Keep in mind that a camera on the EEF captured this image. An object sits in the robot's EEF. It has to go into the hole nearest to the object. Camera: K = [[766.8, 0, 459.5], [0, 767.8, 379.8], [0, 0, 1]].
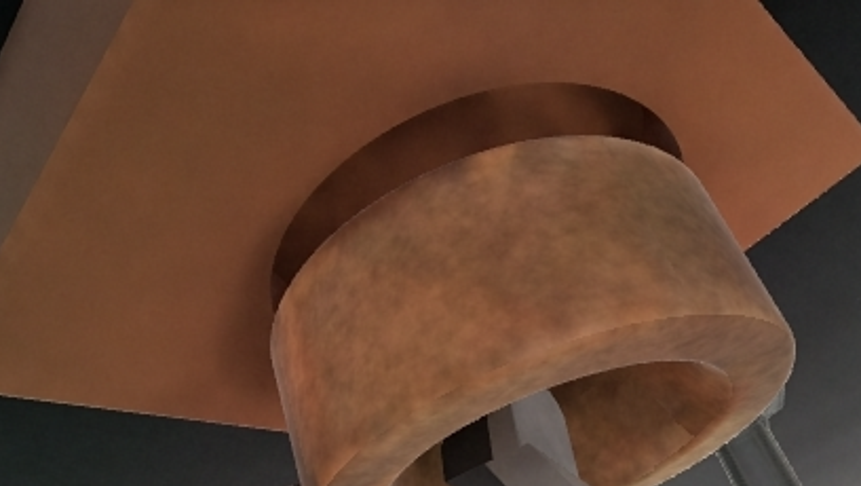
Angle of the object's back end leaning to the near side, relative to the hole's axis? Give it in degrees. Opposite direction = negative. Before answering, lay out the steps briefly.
If it were straight, the object would be seen about 57° from end-on
It's seen about 59° from end-on
Its back end leans 59 - 57 = 2° to the far side, so its leading end points to the near side
Answer: -2
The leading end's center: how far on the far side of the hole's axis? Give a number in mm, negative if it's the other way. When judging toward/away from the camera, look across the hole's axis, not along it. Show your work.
Leading end at (494, 305), hole at (485, 265)
Gap along the axis ≈ 11.8 mm
Pushed straight in, it lands at (473, 255)
Its miss has a component of 14.0 px to the near side
Scale that way ≈ 3.25 px/mm
Offset = 14.0 / 3.25 = 4.3 mm
Answer: -4.3
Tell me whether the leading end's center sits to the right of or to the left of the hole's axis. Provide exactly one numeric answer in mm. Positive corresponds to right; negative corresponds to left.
-1.3
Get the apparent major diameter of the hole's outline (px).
439 px
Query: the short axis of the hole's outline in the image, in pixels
265 px
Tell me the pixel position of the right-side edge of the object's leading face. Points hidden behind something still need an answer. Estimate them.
(705, 217)
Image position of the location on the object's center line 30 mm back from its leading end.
(555, 457)
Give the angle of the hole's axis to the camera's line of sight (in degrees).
54°
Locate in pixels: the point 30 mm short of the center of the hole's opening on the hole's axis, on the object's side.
(541, 399)
